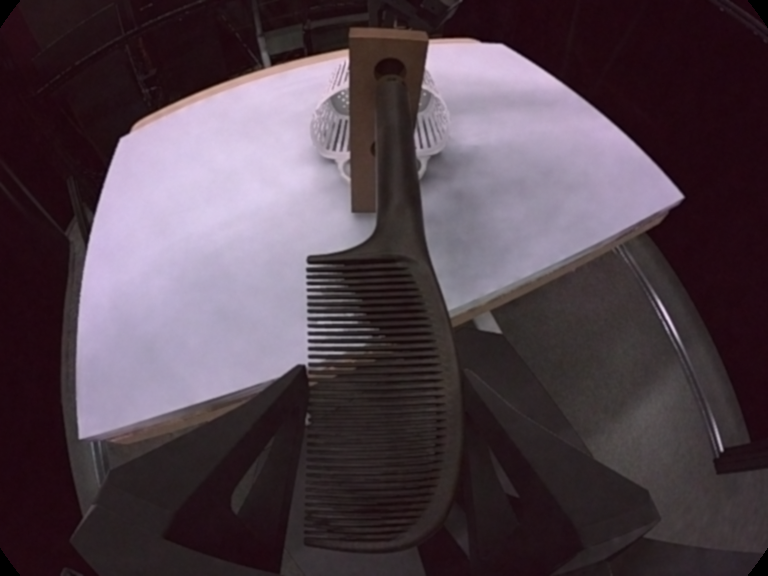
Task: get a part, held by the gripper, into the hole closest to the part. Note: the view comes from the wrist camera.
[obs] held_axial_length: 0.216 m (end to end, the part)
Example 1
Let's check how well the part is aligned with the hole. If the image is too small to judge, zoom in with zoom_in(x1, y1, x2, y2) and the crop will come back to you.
zoom_in(300, 60, 440, 200)
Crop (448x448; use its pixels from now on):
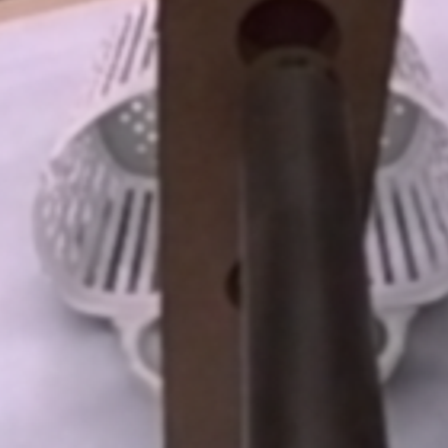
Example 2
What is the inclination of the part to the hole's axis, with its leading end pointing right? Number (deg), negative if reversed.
1
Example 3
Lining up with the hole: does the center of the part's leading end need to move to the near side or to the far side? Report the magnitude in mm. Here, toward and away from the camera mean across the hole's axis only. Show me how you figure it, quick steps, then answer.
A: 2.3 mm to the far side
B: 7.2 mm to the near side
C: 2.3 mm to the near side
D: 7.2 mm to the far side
Leading end at (291, 86), hole at (288, 38)
Gap along the axis ≈ 17.3 mm
Pushed straight in, it lands at (287, 48)
Its miss has a component of 10.0 px to the far side
Scale that way ≈ 4.44 px/mm
Offset = 10.0 / 4.44 = 2.3 mm
So: C
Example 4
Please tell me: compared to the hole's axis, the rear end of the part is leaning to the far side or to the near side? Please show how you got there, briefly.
Leading end at (291, 86)
50 mm back along its center line: (305, 259)
If it were straight, that would be at (307, 238)
The difference has a component of 20.5 px to the far side
At about 5.41 px/mm, that's 20.5 / 5.41 = 3.8 mm
Its rear end leans asin(3.8 / 50) = 4° that way, so its leading end points to the near side
So: Far side
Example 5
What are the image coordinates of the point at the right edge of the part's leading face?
(344, 82)
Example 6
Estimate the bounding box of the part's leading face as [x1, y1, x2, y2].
[240, 43, 343, 127]
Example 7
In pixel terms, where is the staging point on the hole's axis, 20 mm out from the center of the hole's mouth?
(293, 82)
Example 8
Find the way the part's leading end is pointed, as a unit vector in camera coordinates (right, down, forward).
[-0.03, -0.92, 0.39]
